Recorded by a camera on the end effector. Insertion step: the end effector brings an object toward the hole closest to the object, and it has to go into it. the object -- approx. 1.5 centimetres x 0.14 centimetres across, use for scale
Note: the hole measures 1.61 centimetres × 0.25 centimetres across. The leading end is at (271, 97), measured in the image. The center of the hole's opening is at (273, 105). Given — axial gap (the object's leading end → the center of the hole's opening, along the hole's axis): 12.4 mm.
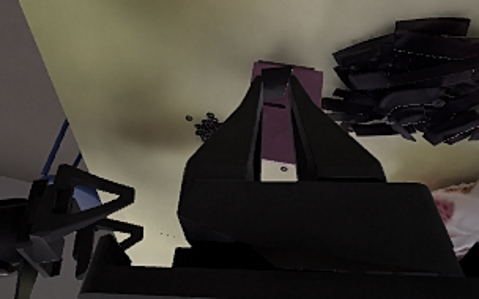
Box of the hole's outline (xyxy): [261, 101, 285, 108]
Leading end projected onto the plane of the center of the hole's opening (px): (270, 101)
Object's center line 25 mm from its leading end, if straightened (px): (273, 88)

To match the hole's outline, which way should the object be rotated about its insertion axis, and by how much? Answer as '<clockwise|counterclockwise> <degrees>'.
clockwise 14
